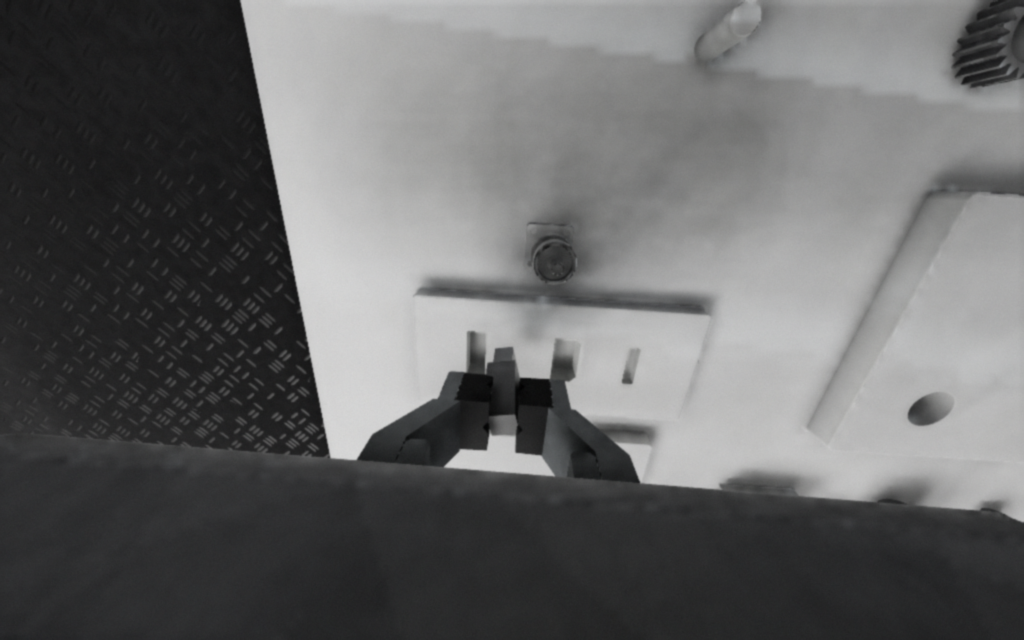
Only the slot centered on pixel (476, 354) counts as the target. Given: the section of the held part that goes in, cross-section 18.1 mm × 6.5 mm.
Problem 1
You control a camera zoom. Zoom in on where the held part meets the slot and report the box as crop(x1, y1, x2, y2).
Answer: crop(430, 260, 590, 420)
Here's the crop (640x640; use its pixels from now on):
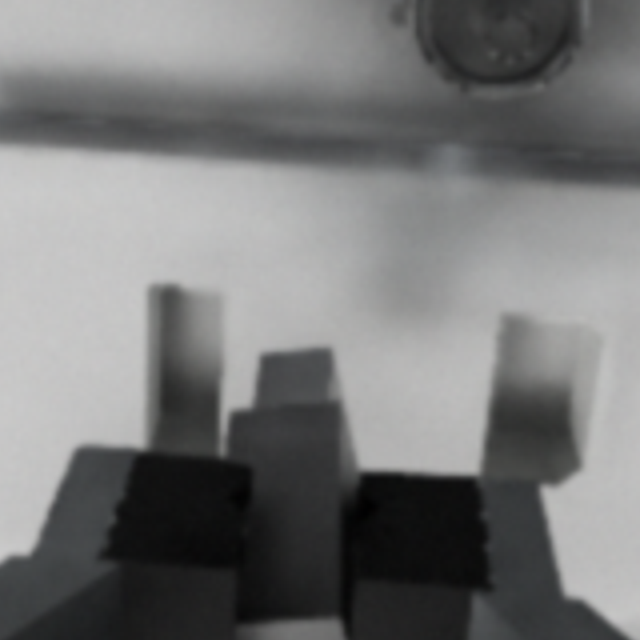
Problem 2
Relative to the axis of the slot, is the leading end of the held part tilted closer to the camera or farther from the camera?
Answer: Closer
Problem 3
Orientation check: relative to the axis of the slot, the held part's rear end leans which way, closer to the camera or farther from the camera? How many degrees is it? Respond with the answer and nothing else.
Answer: Farther, 13°
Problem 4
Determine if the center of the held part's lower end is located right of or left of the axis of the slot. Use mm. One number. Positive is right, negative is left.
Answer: 13.2
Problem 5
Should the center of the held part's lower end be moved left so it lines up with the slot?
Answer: Yes
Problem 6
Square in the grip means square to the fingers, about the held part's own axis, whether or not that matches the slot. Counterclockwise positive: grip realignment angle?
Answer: -13°
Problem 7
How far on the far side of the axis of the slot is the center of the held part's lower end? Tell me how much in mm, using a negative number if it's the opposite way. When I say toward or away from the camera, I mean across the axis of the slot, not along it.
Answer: -5.6
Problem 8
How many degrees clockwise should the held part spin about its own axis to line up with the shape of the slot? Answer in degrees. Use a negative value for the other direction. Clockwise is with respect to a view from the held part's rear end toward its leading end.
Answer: 13
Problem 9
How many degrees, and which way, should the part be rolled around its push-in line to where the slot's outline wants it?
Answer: 13° clockwise.
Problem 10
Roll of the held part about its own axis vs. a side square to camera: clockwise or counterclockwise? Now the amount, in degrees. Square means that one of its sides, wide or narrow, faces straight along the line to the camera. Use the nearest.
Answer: Counterclockwise, 14°
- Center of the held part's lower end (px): [313, 424]
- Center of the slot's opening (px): [184, 377]
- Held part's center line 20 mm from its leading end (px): [298, 601]
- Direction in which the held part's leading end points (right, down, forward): [0.05, -0.59, 0.81]
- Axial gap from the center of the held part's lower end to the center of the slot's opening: 14.9 mm
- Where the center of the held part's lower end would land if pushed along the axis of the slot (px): [318, 350]
